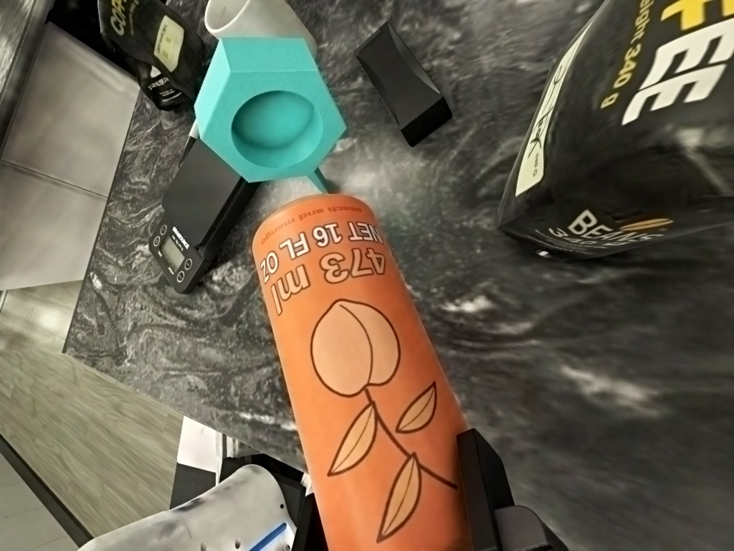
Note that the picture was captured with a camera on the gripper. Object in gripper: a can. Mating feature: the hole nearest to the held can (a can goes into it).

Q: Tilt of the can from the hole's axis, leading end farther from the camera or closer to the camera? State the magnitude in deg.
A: Closer, 1.6°

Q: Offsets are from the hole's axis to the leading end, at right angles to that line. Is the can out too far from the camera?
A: No
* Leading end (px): (311,224)
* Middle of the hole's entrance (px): (279,133)
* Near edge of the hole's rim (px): (264,92)
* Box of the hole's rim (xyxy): [231, 90, 322, 167]
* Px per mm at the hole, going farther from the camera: 1.1
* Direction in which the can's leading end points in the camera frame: [-0.34, -0.86, 0.37]
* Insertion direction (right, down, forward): [-0.34, -0.85, 0.40]
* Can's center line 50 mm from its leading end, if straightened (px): (339,306)
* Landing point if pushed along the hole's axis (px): (269,101)
